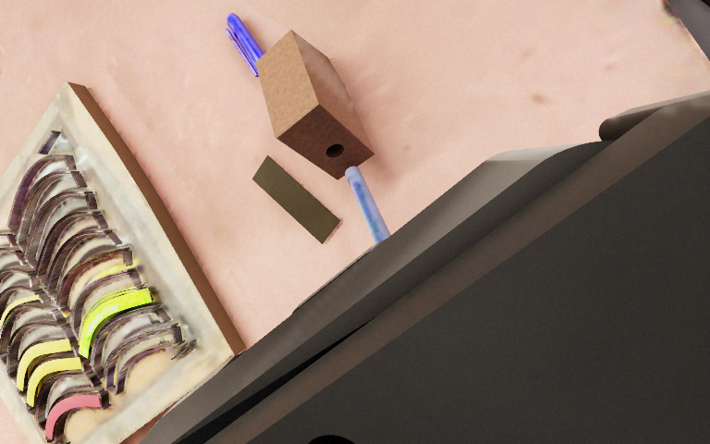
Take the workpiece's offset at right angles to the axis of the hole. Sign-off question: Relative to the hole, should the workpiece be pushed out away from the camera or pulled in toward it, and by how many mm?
In toward the camera, 13 mm
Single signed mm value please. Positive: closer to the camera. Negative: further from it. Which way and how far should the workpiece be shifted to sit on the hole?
13
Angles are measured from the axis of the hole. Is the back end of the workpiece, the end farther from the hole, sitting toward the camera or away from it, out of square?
Toward the camera
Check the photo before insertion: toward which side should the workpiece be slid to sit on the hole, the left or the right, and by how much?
The left, 4 mm
